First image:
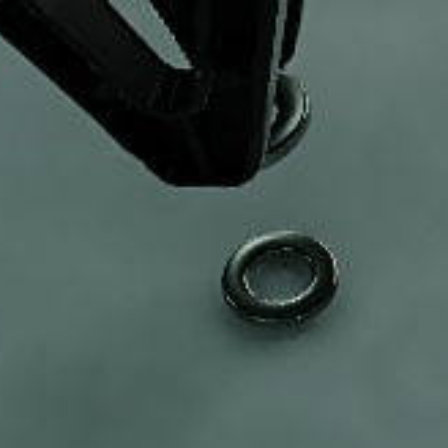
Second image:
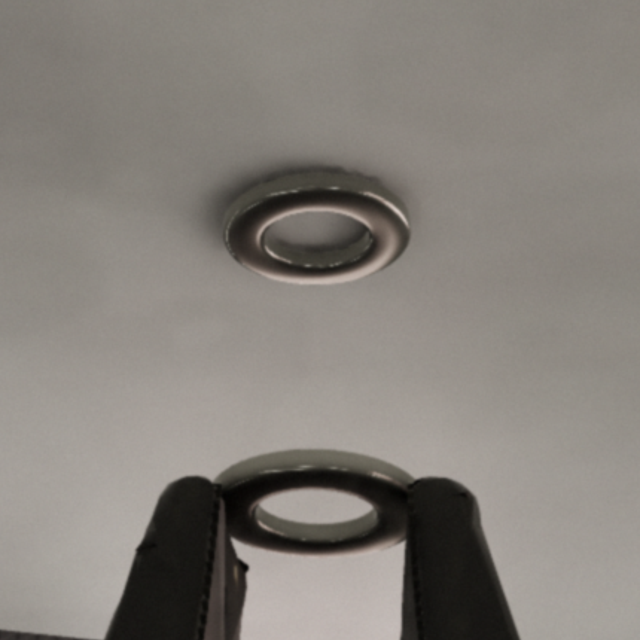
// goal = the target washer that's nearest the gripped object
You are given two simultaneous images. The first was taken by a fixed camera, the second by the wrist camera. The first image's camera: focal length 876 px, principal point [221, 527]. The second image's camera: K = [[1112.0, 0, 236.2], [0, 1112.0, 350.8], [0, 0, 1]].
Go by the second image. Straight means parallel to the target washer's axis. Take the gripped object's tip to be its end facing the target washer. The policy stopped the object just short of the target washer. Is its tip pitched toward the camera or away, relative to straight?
Its tip is pitched away from the camera.
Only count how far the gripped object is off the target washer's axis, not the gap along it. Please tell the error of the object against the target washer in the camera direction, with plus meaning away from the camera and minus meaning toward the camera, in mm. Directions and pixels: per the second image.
-2.7 mm
